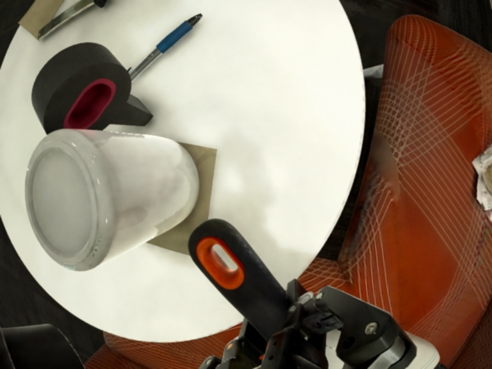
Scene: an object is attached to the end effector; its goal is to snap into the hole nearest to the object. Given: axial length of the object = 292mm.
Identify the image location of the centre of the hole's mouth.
(89, 107)
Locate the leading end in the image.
(197, 226)
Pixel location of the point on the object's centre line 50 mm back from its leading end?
(247, 279)
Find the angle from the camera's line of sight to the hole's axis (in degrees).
51 degrees
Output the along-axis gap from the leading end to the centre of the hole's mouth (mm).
110.6 mm
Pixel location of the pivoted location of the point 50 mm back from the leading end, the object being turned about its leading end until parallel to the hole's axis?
(247, 278)
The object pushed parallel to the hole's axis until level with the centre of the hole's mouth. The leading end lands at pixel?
(107, 117)
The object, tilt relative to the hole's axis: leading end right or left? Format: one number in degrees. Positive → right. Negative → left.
1
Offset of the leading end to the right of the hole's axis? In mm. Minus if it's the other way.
6.3
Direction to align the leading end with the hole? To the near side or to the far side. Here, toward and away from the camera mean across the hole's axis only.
near side
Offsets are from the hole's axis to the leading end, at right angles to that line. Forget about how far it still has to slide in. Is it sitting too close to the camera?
No
